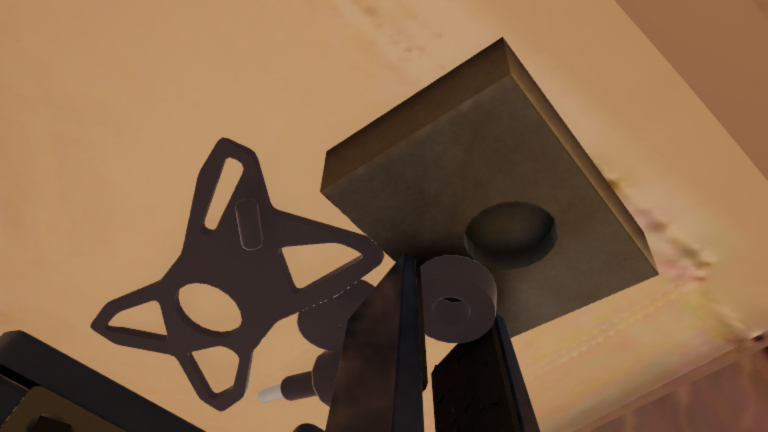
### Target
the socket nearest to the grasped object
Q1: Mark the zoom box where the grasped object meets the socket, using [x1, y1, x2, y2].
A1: [320, 142, 610, 432]
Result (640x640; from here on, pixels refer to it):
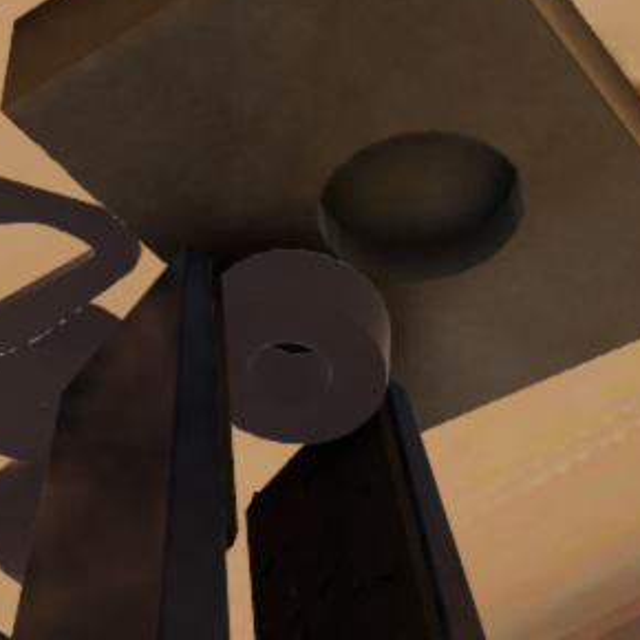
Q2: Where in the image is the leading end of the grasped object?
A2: (296, 321)
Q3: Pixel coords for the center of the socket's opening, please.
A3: (420, 209)
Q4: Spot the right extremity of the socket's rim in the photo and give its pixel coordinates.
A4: (526, 199)
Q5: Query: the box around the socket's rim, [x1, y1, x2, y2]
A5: [317, 130, 525, 281]
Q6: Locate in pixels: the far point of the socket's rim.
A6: (425, 281)
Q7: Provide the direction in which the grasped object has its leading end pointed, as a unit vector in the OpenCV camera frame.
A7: [0.16, -0.57, 0.81]
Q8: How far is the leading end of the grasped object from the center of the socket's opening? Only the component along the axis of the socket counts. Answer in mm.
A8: 3.4 mm
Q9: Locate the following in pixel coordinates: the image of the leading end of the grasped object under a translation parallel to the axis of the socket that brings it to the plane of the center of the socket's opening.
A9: (294, 301)
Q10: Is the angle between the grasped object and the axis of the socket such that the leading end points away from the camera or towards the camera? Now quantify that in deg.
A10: away, 8°
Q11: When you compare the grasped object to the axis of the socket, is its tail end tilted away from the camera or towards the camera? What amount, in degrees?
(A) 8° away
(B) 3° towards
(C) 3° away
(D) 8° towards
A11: D
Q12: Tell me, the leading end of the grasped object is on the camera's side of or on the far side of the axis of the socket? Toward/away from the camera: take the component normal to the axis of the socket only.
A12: far side
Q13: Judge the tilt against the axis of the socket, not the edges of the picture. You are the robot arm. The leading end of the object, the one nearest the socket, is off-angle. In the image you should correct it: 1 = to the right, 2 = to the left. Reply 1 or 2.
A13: 2
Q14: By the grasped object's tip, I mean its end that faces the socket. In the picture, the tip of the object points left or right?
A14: right
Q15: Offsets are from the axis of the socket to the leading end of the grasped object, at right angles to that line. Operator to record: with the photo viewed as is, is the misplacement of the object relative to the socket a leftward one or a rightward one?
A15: Leftward
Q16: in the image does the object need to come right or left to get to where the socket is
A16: right
